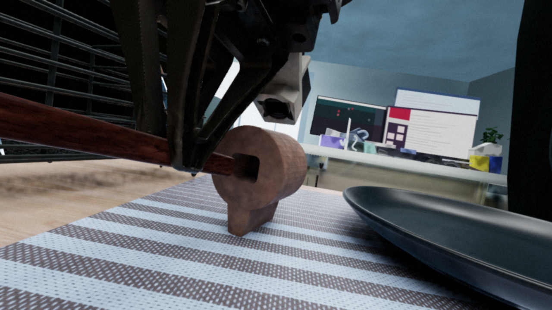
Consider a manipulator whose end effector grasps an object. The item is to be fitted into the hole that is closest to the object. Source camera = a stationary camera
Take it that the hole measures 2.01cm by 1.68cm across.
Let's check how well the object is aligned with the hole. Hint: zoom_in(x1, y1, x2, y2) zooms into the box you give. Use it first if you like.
zoom_in(140, 90, 290, 240)
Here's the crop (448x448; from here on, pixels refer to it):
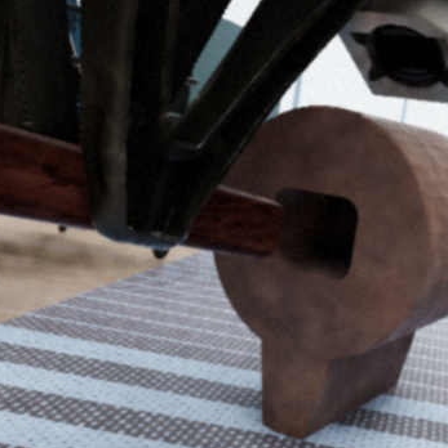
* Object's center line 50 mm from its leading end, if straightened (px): x=4, y=241
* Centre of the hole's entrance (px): x=311, y=233
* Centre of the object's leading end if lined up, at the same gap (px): x=280, y=235
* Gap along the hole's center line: 10 mm
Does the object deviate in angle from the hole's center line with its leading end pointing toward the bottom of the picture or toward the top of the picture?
Down
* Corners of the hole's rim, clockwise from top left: x=276, y=184, x=360, y=201, x=347, y=285, x=264, y=263
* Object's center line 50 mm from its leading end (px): x=19, y=175
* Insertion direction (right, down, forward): [0.42, 0.01, 0.91]
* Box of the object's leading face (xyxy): [222, 197, 288, 257]
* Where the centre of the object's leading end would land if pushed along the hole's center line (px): x=286, y=225
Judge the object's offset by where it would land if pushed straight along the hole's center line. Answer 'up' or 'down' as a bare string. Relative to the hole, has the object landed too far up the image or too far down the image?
up
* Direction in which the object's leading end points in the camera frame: [0.38, 0.17, 0.91]
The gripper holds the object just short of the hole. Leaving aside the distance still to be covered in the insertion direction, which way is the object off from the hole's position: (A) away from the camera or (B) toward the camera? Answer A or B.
A
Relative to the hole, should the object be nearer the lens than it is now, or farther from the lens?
Nearer
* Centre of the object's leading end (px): x=254, y=227
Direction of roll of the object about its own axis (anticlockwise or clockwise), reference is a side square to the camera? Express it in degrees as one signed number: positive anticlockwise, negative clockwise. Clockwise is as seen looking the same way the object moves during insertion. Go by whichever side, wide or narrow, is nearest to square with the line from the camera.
0
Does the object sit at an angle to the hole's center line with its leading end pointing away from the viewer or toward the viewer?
Away
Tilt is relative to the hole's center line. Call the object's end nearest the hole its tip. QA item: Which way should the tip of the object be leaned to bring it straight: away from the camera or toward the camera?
The tip should be leaned 3° toward the camera.
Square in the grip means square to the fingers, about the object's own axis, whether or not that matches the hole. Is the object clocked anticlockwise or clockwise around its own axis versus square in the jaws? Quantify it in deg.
0°
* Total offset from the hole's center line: 6 mm
